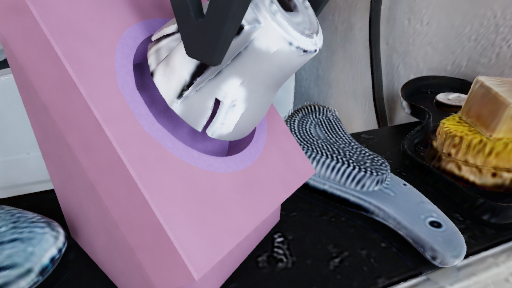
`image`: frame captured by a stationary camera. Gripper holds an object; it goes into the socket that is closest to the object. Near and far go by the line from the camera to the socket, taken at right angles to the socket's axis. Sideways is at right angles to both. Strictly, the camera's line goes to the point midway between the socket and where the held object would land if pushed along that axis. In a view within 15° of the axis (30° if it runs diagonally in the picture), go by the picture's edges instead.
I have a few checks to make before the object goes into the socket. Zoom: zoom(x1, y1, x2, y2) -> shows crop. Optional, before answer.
zoom(90, 0, 370, 280)
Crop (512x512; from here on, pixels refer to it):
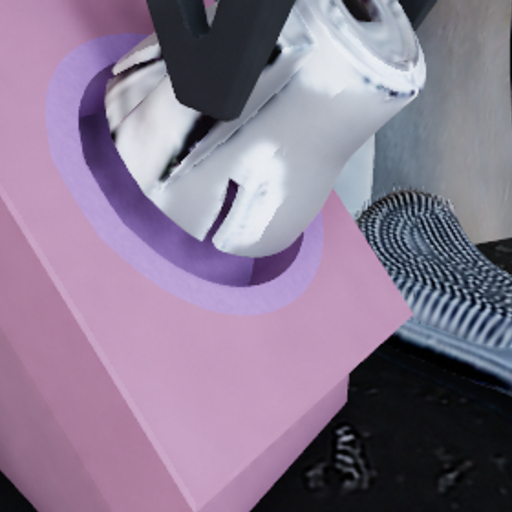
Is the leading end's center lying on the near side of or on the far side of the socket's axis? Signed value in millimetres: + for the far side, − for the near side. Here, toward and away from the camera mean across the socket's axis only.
6
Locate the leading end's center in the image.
[217, 148]
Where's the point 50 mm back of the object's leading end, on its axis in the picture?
[348, 26]
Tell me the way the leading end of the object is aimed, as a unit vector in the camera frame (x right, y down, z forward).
[-0.66, 0.42, 0.62]
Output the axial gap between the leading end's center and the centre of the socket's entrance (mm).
2 mm
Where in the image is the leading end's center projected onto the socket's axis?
[210, 163]
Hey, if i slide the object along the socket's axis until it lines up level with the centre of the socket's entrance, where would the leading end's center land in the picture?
[214, 152]
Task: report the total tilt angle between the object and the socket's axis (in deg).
2°
